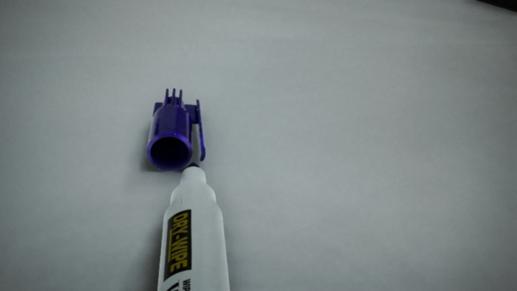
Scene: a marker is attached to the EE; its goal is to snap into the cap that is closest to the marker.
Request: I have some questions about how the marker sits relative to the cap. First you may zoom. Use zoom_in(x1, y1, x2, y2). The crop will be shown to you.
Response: zoom_in(110, 80, 260, 230)
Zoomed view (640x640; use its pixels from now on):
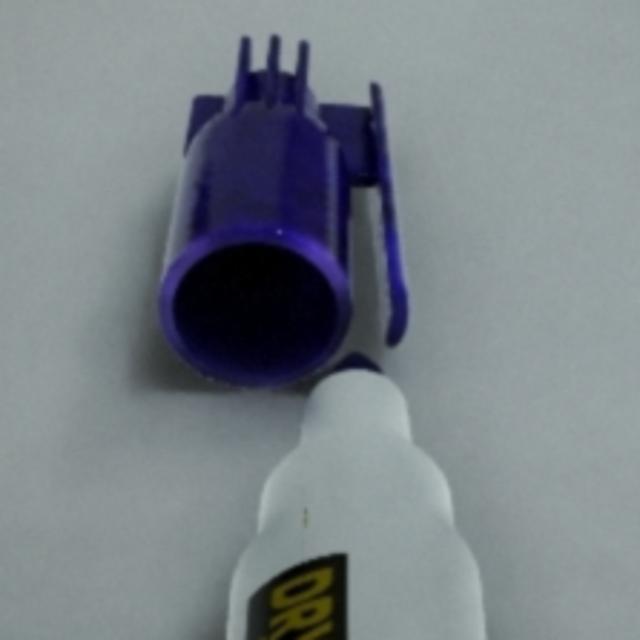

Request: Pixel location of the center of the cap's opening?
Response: (255, 312)

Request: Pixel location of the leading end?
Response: (355, 359)

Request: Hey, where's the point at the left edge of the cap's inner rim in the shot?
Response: (172, 309)

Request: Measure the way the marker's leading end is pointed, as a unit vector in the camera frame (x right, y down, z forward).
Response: [-0.14, -0.47, 0.87]

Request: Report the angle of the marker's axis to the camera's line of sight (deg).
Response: 30°

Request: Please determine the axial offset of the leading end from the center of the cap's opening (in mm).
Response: 12.5 mm

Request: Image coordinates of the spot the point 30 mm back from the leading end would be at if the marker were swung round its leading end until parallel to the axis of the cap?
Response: (356, 636)

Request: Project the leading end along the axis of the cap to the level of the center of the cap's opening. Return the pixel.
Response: (355, 272)

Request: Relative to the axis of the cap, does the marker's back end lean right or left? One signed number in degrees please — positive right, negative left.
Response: 0

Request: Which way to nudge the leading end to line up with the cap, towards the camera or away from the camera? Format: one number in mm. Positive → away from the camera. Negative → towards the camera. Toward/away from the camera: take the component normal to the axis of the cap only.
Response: 4.1

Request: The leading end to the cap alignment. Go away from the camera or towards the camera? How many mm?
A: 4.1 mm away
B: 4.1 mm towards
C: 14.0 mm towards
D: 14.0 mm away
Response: A

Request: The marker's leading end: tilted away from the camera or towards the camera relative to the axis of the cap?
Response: Away

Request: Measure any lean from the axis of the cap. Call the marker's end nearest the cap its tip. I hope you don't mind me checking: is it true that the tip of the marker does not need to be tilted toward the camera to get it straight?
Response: No

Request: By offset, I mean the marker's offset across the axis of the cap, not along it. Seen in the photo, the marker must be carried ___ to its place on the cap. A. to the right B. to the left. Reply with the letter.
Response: B

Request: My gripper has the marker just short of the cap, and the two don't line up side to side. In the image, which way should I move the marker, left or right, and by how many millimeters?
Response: Left, 7.8 mm
